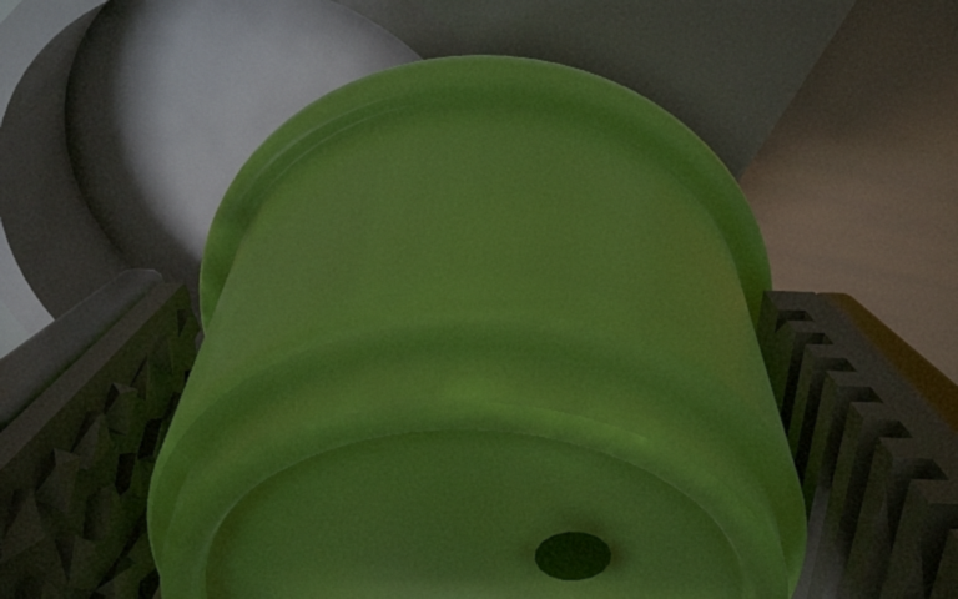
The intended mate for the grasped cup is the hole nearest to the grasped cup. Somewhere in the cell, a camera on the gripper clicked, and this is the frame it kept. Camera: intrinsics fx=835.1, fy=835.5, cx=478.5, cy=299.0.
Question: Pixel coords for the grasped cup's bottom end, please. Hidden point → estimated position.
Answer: [484, 323]

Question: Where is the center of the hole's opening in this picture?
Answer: [256, 234]

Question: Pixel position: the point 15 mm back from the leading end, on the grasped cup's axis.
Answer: [479, 440]

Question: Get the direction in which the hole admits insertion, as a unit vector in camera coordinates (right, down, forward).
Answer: [-0.04, -0.54, 0.84]

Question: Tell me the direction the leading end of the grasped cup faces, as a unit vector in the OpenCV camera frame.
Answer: [0.03, -0.57, 0.82]

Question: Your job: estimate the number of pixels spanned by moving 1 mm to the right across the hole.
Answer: 9.5

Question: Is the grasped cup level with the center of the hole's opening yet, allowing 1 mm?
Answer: no

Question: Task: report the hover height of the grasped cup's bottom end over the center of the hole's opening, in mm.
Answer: 17.8

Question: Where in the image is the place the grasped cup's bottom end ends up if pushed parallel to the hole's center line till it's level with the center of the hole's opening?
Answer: [476, 230]

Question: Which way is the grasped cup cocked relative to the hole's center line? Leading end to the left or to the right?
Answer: right

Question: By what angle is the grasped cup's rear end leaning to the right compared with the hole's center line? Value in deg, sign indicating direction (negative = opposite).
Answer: -4

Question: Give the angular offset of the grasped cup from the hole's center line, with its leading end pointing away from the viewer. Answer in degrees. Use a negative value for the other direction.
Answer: -3

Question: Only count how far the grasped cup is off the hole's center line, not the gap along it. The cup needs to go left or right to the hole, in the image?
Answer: Left

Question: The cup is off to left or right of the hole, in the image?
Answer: Right
